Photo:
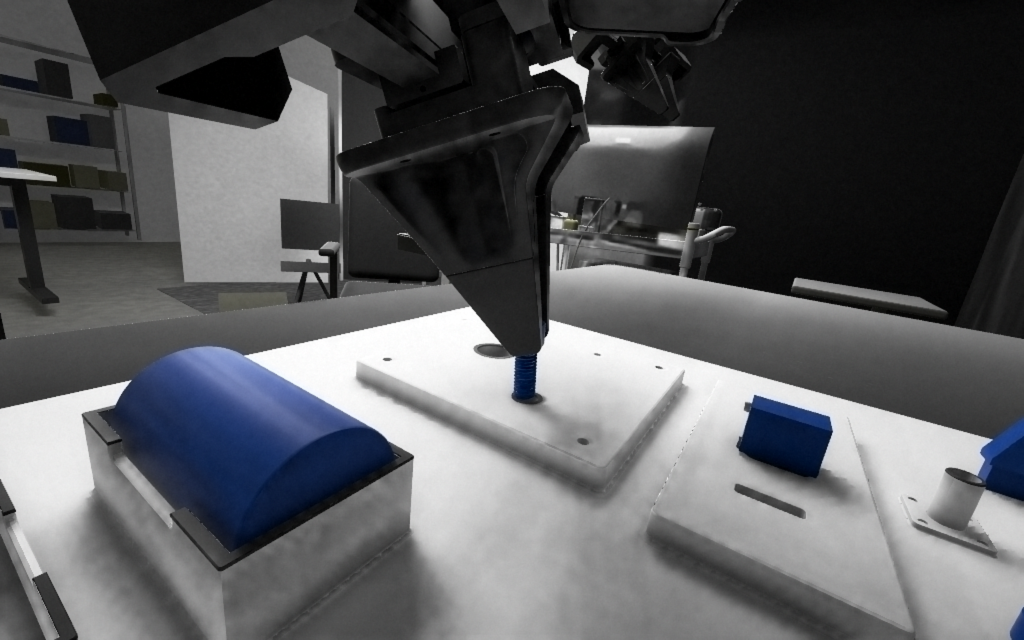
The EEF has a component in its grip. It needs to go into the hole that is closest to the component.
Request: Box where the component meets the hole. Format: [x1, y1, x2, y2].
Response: [490, 330, 590, 430]
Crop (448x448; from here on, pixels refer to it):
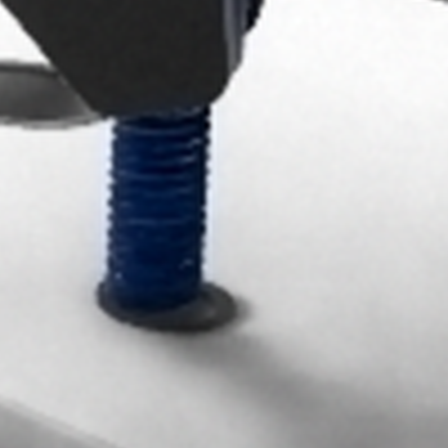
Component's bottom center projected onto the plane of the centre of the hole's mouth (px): (152, 302)
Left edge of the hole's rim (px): (112, 292)
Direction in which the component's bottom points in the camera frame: [-0.03, 0.96, 0.27]
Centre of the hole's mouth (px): (165, 300)
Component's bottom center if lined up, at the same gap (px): (166, 289)
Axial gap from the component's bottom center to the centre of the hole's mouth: 0.9 mm

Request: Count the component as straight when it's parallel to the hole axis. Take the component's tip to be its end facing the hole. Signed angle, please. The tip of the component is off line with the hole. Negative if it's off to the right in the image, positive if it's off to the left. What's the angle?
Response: -5°

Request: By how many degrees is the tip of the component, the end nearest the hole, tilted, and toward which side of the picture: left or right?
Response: 5° to the right
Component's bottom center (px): (153, 291)
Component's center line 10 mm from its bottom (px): (158, 179)
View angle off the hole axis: 65°

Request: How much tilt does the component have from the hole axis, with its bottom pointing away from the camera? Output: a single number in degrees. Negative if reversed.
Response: 1
